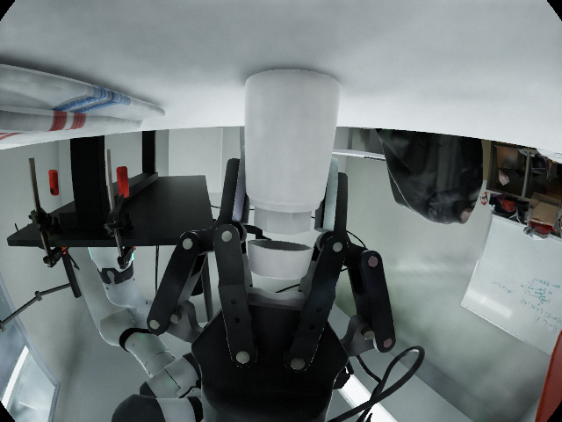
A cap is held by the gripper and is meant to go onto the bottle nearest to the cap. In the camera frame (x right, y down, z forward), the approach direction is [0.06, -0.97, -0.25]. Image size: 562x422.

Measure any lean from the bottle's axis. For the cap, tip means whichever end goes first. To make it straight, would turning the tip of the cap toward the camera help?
Yes
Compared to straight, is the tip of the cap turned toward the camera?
No
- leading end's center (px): (280, 244)
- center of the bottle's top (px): (282, 224)
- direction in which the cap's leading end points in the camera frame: [0.10, -1.00, 0.00]
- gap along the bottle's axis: 10 mm
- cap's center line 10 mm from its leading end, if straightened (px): (279, 262)
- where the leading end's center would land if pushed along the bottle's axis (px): (281, 225)
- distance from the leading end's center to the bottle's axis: 2 mm
